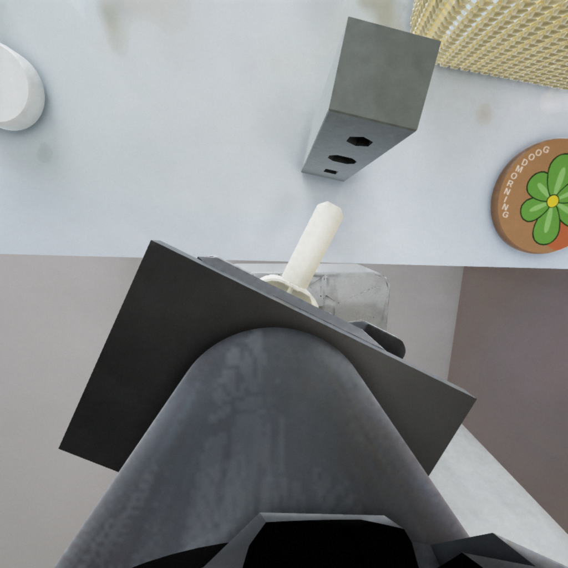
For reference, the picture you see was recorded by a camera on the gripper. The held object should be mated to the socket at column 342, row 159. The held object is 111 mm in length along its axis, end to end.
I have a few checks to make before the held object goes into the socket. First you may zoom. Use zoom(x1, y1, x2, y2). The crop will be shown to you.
zoom(270, 120, 510, 360)
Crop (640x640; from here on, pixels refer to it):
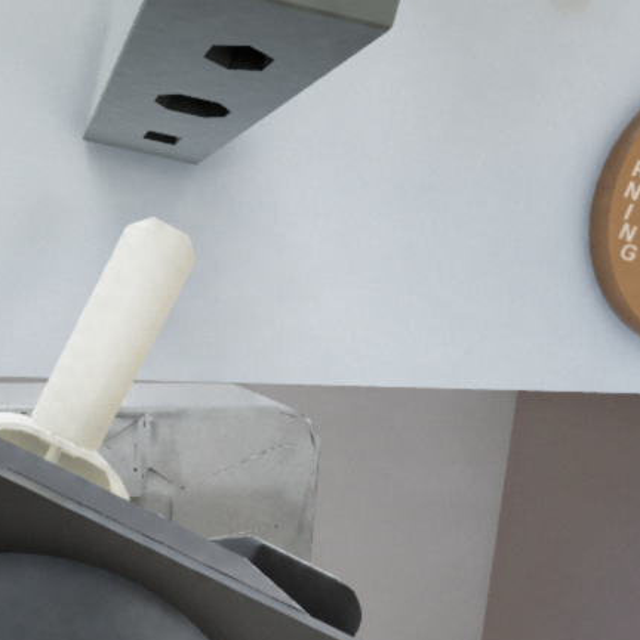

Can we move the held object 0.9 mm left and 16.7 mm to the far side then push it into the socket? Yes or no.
No. Swing the held object's back end 14 deg right and 6 deg to the far side, pivoting on its leading end. Then make that move, and guide it straight in.

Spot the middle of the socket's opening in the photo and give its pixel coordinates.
(192, 106)

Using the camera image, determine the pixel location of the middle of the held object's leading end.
(168, 227)

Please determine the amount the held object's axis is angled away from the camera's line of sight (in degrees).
77 deg

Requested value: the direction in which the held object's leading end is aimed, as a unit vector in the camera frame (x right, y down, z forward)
[0.45, -0.89, -0.10]

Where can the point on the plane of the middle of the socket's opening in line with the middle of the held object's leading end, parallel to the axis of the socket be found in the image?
(201, 84)

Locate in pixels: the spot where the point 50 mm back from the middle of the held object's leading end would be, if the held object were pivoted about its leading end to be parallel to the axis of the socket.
(119, 440)

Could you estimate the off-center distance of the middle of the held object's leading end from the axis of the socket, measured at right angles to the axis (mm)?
16.8 mm
